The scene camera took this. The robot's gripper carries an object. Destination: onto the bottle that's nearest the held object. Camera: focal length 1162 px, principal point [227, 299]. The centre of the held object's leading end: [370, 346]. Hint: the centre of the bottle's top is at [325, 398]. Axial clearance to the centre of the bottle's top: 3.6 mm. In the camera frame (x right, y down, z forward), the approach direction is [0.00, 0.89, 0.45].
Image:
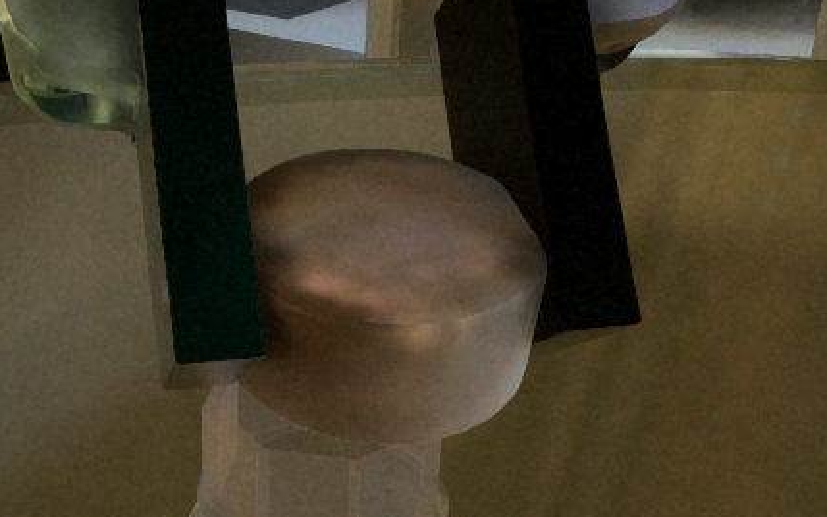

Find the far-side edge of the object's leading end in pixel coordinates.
[373, 259]
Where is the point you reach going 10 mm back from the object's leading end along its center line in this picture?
[379, 259]
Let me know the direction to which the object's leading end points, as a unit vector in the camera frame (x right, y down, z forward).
[0.00, 0.80, 0.60]
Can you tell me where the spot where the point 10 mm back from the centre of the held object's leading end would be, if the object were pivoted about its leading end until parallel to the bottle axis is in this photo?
[376, 249]
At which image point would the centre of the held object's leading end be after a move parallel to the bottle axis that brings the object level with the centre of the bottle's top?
[368, 380]
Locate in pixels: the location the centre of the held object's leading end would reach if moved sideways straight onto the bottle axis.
[327, 364]
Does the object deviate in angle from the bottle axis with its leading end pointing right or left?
Left
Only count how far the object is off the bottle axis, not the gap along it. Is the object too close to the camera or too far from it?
Too far
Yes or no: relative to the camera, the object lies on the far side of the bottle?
Yes
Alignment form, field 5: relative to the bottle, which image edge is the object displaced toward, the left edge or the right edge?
Right edge
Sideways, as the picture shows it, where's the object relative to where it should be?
Too far right
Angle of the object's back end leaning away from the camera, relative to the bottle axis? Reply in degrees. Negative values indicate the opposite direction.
-10
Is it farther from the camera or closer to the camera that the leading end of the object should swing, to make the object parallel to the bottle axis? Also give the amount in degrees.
10° closer
